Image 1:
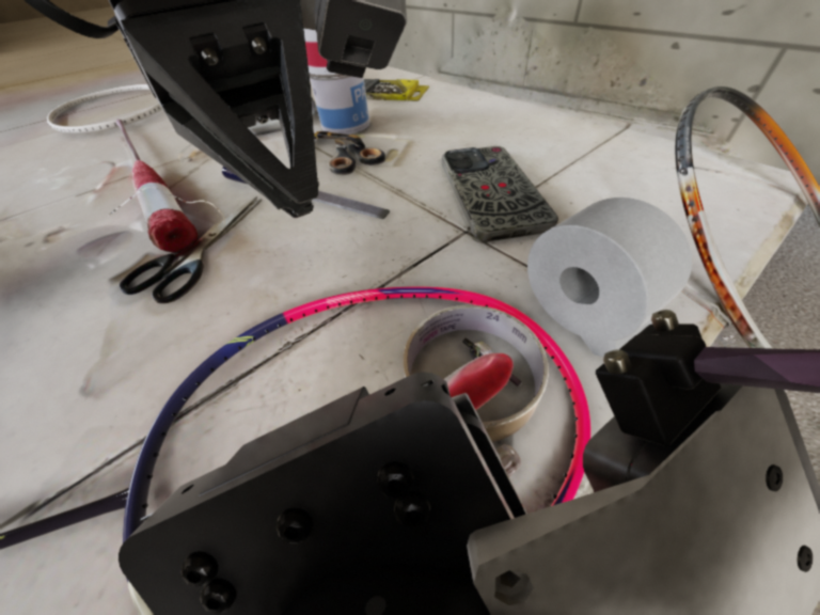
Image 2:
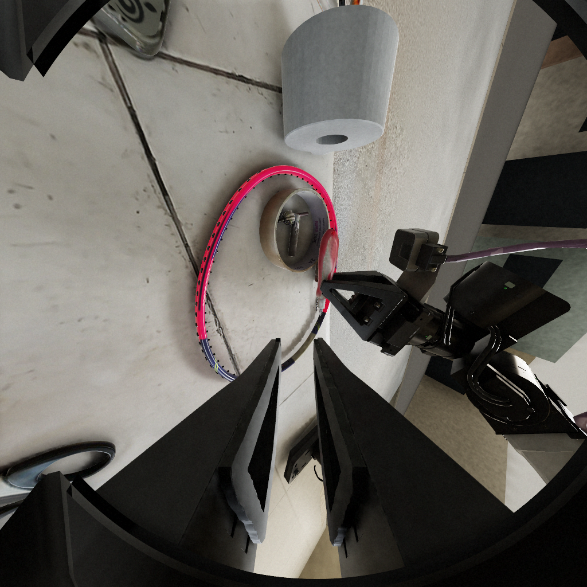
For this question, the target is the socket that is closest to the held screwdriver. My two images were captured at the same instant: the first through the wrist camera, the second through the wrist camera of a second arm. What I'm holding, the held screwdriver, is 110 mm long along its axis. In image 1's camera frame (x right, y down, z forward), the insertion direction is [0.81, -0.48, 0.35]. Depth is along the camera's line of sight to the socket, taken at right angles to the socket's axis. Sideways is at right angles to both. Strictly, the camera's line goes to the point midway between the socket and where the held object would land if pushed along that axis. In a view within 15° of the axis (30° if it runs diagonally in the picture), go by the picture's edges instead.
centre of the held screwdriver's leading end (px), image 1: (509, 358)
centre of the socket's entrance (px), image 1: (578, 286)
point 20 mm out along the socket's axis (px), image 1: (556, 302)
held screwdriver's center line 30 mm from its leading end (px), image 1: (464, 391)
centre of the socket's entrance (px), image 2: (331, 140)
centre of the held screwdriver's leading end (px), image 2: (331, 228)
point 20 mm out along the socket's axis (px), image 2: (329, 169)
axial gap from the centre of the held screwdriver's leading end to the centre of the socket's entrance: 69.2 mm
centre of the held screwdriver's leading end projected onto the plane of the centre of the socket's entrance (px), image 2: (337, 142)
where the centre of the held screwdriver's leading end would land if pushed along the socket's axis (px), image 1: (592, 296)
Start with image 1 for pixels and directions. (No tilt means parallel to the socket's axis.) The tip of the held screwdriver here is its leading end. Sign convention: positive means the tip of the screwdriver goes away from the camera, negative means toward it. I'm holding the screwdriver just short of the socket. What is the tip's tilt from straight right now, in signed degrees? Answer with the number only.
-3
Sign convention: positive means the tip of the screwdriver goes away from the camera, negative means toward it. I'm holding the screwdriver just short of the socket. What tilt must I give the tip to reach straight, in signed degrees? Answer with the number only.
3
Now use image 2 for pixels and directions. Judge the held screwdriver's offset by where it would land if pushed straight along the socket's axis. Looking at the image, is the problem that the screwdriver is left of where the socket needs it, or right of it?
It's right of it.
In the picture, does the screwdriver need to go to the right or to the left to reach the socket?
It needs to go to the left.
